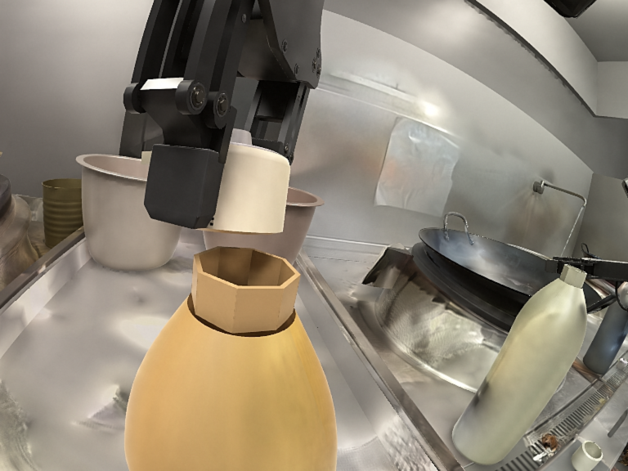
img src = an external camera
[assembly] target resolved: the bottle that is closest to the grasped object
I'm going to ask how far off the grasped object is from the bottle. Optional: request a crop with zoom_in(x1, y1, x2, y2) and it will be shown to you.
zoom_in(110, 100, 340, 330)
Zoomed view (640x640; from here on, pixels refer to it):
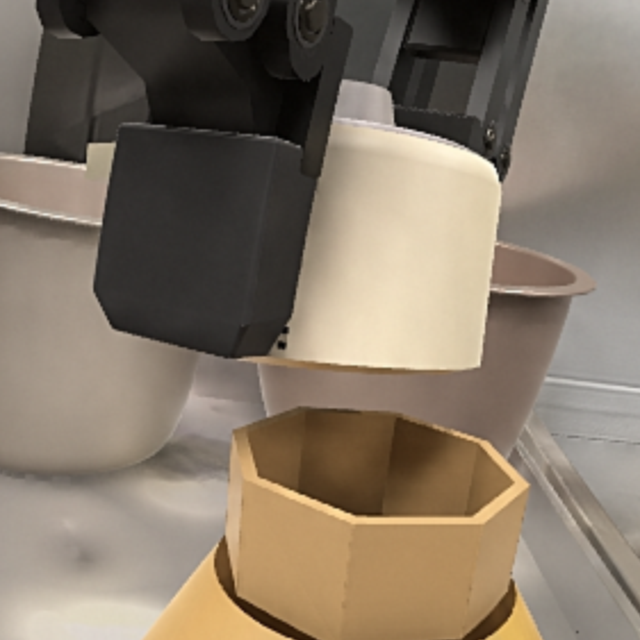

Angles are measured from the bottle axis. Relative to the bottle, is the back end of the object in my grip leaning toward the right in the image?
No

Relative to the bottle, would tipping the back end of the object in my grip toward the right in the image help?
Yes

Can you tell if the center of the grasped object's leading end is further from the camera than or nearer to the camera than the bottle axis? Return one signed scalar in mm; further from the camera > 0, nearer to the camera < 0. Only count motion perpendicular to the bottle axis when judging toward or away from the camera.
12

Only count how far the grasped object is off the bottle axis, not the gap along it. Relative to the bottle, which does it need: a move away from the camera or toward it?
toward

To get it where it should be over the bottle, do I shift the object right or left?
right

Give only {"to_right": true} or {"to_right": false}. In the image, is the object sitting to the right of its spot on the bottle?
{"to_right": false}

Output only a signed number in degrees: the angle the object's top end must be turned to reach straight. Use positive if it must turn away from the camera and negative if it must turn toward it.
-10

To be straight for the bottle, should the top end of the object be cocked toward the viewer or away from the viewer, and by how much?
Toward the viewer, 10°
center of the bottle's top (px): [378, 458]
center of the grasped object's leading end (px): [317, 357]
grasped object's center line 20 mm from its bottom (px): [340, 181]
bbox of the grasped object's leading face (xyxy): [157, 336, 478, 382]
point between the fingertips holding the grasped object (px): [301, 339]
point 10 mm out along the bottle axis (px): [392, 365]
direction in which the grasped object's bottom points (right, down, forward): [-0.13, 0.99, 0.08]
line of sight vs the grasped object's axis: 85 degrees
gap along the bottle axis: 6 mm
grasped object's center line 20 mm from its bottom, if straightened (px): [345, 181]
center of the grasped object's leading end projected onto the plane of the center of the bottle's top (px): [310, 410]
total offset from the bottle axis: 14 mm
